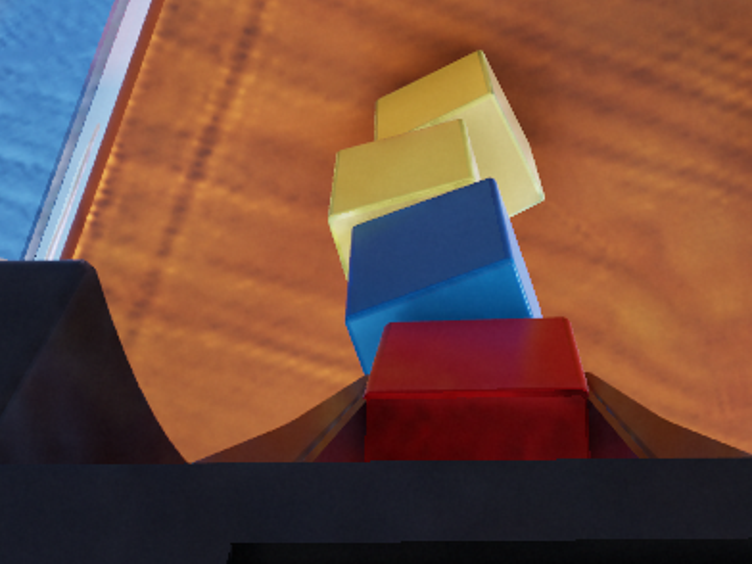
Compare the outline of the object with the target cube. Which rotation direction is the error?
Clockwise

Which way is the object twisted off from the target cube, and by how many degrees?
Clockwise, 18.5°

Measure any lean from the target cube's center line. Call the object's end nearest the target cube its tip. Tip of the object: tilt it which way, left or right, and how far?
3.5° to the left

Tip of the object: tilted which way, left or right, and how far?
3.5° to the right

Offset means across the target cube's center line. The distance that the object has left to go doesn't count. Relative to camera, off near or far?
Far

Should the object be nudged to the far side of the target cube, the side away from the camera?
No

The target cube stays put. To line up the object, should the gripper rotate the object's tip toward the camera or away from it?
Rotate the tip 16.3° toward the camera.

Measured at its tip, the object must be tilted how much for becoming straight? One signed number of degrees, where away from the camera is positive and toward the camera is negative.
-16.3°

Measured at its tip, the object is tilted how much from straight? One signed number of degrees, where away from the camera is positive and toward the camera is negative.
+16.3°

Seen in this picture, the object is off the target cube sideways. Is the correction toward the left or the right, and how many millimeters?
Toward the left, 2.5 mm

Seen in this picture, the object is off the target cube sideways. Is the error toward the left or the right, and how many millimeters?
Toward the right, 2.5 mm

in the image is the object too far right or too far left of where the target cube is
too far right
